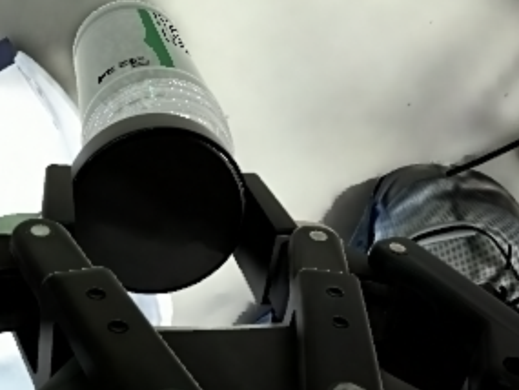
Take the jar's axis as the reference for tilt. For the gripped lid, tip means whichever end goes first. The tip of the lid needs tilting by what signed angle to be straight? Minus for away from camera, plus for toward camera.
+11°

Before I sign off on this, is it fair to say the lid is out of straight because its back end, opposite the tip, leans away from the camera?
No

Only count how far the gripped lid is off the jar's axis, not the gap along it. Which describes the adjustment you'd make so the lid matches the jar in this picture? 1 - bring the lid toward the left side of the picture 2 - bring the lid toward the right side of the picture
2

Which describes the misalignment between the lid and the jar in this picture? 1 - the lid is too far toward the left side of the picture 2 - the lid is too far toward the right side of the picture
1

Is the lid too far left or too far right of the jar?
left
